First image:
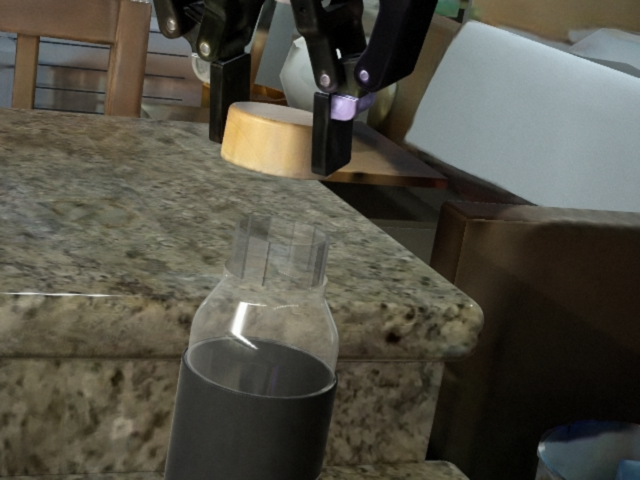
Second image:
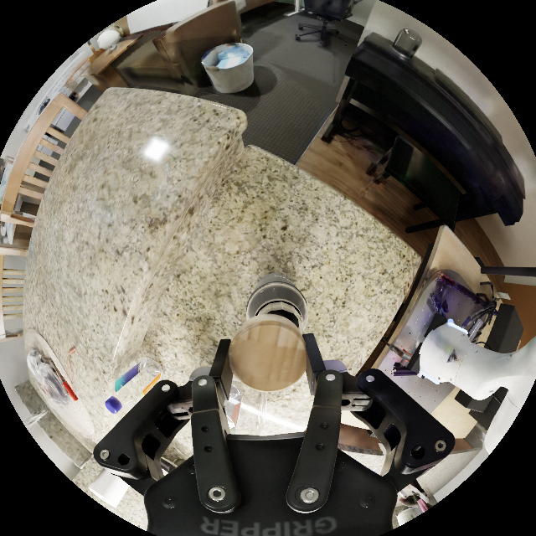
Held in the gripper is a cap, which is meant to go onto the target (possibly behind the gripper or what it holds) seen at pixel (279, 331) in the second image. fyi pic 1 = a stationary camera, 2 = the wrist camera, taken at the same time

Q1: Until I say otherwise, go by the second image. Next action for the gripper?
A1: Tilt the cap's rear end 3° away from the viewer, pivoting on its leading end. Move the cap 8 mm to the right and 1 mm toward the viewer. Then push it straight on.
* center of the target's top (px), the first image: (283, 230)
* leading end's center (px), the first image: (275, 165)
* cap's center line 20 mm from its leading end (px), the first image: (284, 121)
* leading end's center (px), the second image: (268, 347)
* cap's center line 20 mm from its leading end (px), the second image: (268, 358)
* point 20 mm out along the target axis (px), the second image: (280, 340)
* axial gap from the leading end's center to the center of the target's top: 28 mm
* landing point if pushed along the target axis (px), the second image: (269, 333)
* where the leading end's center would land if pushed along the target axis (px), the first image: (266, 225)
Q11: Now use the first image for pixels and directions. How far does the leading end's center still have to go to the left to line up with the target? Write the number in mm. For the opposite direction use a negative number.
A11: -8
